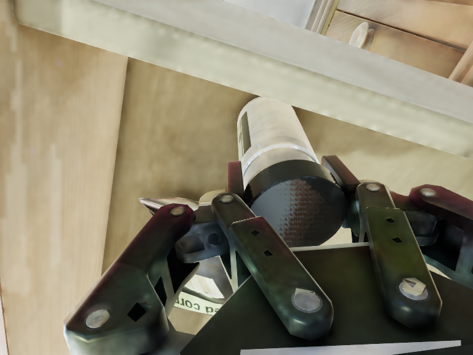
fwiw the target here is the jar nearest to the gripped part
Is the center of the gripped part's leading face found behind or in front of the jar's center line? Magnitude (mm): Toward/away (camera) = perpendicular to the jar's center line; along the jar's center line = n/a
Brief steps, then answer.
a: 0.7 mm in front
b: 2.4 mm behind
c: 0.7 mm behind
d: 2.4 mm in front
Leading end at [289, 200], jar at [284, 195]
Gap along the axis ≈ 7.7 mm
Pushed straight on, it lands at [287, 190]
Its miss has a component of 4.1 px toward the viewer
Scale that way ≈ 1.69 px/mm
Offset = 4.1 / 1.69 = 2.4 mm
Answer: d

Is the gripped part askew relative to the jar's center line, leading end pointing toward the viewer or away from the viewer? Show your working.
Leading end at [289, 200]
10 mm back along its center line: [294, 215]
If it were straight, that would be at [293, 214]
The difference has a component of 1.3 px away from the viewer
At about 1.8 px/mm, that's 1.3 / 1.8 = 0.7 mm
Its back end leans asin(0.7 / 10) = 4° that way, so its leading end points toward the viewer
Answer: Toward

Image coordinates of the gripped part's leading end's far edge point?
[297, 233]

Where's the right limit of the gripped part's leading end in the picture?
[337, 187]

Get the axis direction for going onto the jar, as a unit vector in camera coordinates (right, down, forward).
[-0.01, -0.53, 0.85]

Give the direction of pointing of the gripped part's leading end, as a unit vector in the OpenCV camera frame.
[-0.09, -0.58, 0.81]

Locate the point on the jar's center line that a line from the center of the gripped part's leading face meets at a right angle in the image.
[287, 205]
